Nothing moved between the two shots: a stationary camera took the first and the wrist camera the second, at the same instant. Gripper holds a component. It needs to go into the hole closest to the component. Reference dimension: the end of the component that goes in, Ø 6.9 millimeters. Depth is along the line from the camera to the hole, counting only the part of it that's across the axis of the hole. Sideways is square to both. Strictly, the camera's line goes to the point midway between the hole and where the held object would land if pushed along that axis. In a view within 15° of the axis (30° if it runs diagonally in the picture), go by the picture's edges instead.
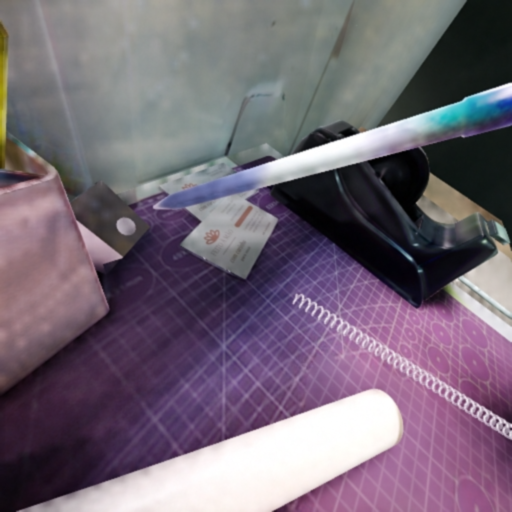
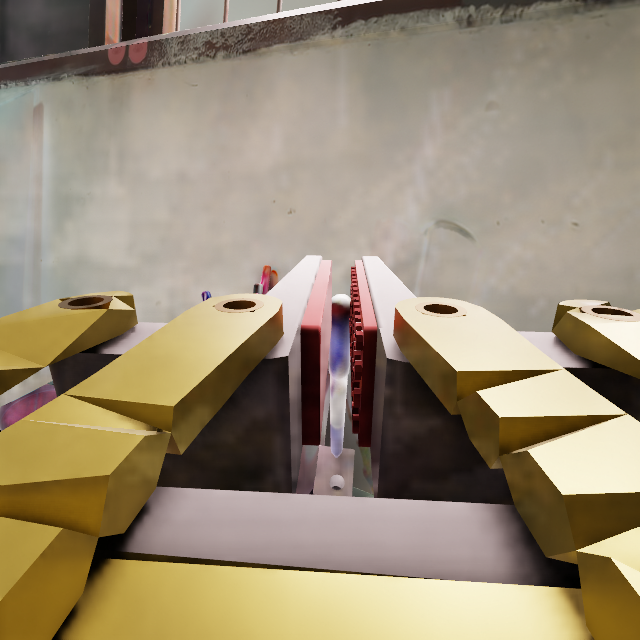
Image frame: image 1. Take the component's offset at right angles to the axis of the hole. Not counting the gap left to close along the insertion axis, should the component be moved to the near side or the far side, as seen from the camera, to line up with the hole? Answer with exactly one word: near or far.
far
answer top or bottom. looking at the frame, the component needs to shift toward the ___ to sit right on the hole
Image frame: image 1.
bottom
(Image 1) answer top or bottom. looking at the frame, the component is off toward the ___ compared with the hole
top
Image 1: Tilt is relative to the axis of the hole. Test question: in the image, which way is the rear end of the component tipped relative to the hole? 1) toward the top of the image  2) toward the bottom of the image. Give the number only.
2
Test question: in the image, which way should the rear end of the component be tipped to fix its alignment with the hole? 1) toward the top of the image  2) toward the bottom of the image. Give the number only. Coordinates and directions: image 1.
1
